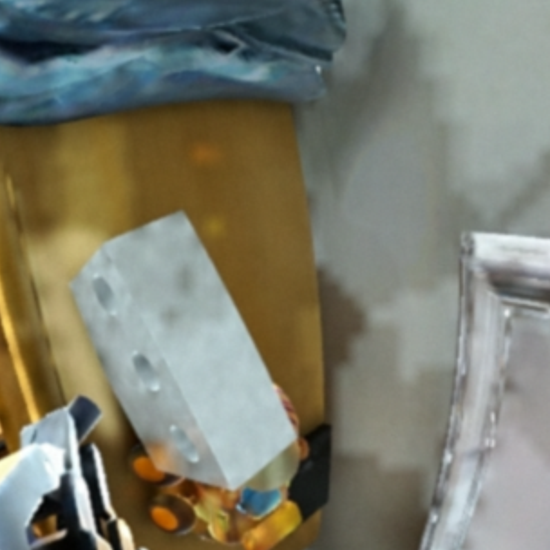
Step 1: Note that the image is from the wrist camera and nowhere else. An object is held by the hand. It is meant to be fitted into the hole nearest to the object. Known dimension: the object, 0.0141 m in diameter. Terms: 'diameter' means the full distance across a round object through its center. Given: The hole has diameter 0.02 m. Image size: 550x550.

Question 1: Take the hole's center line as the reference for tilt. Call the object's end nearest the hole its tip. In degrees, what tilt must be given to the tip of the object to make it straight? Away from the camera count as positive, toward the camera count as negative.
-7.2°
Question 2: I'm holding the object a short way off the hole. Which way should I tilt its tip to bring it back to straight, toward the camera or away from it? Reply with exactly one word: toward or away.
toward
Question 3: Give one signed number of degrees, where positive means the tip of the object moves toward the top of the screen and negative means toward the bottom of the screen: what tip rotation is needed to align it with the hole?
-19.8
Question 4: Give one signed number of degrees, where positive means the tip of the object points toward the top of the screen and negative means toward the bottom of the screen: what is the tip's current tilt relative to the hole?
19.8
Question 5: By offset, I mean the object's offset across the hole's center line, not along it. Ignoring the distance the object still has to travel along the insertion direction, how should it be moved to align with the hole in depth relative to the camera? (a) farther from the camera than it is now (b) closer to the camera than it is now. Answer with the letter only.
b
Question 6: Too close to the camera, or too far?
Too far.
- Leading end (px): (89, 405)
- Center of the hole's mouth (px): (145, 371)
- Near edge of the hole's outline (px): (152, 366)
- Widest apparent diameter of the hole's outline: 44 px
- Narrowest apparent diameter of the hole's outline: 16 px
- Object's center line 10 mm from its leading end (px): (76, 421)
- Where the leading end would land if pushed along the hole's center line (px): (142, 374)
